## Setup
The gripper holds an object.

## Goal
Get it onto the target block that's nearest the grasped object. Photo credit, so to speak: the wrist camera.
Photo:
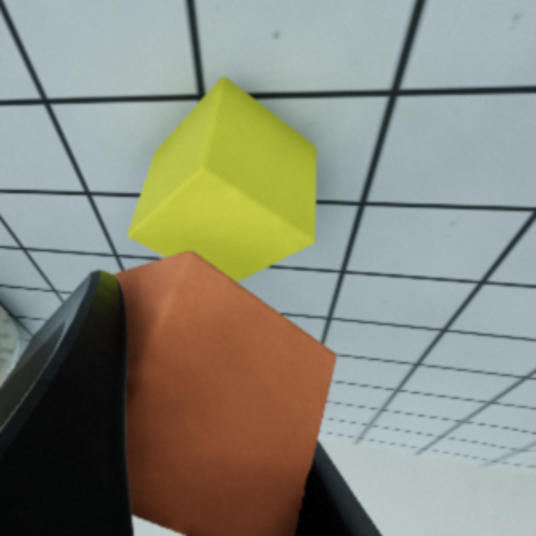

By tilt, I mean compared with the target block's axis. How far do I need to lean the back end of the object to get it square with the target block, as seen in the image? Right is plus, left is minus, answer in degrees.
11°
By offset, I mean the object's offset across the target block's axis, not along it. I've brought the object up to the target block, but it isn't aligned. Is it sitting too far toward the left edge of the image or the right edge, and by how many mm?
The right edge, 1.4 mm
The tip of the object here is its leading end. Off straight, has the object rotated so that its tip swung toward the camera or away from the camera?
Toward the camera
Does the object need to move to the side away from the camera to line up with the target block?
Yes
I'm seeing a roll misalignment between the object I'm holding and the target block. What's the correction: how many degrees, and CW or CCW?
4° CCW
